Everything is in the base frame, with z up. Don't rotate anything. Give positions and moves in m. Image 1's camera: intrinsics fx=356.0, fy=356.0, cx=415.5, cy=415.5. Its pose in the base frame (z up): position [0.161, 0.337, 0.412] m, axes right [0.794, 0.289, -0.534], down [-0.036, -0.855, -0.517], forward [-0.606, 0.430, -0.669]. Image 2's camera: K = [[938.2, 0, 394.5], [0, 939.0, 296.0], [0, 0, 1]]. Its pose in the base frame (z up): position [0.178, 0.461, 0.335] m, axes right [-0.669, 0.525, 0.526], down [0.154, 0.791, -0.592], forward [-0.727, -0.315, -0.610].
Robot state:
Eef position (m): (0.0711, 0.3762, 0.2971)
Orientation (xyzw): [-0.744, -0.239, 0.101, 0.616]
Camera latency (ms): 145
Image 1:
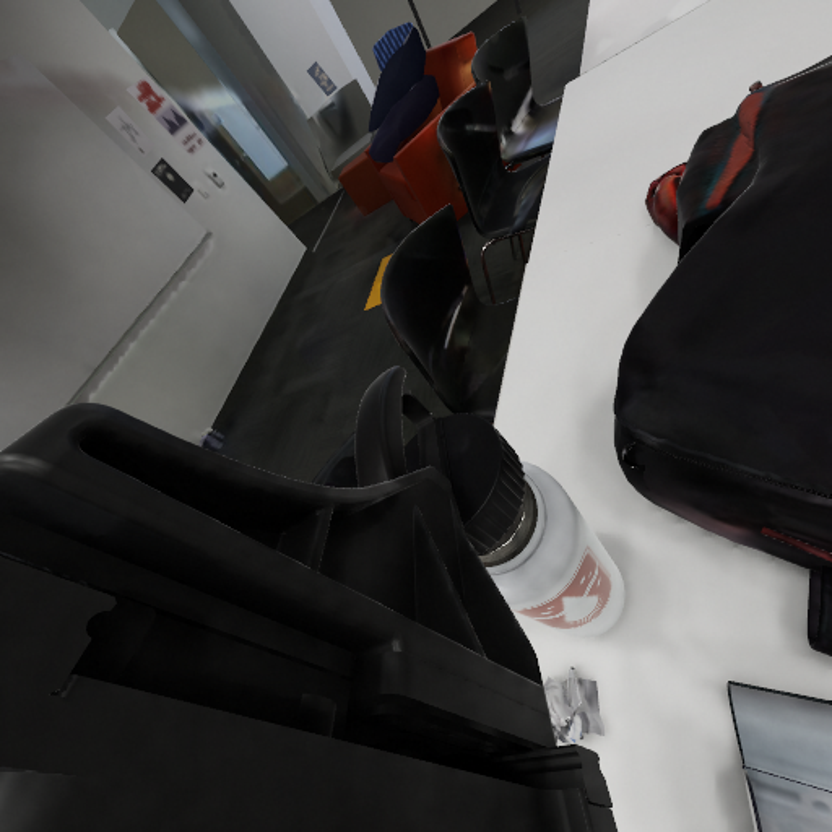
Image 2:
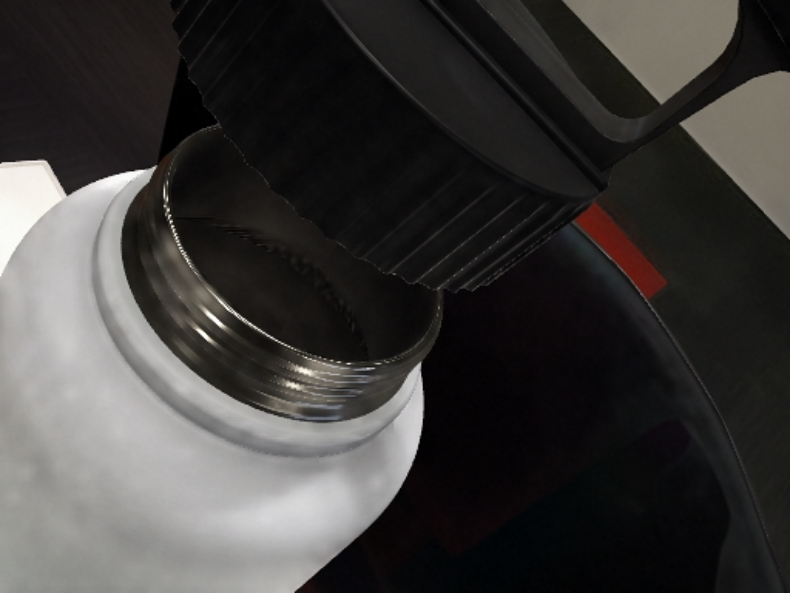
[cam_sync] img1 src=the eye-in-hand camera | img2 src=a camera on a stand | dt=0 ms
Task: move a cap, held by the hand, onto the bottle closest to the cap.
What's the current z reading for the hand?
0.2971 m

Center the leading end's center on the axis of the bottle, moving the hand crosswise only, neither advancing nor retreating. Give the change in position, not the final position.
(-0.0058, 0.0033, 0.0000)

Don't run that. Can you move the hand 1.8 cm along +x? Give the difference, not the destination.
(0.0180, 0.0000, 0.0000)
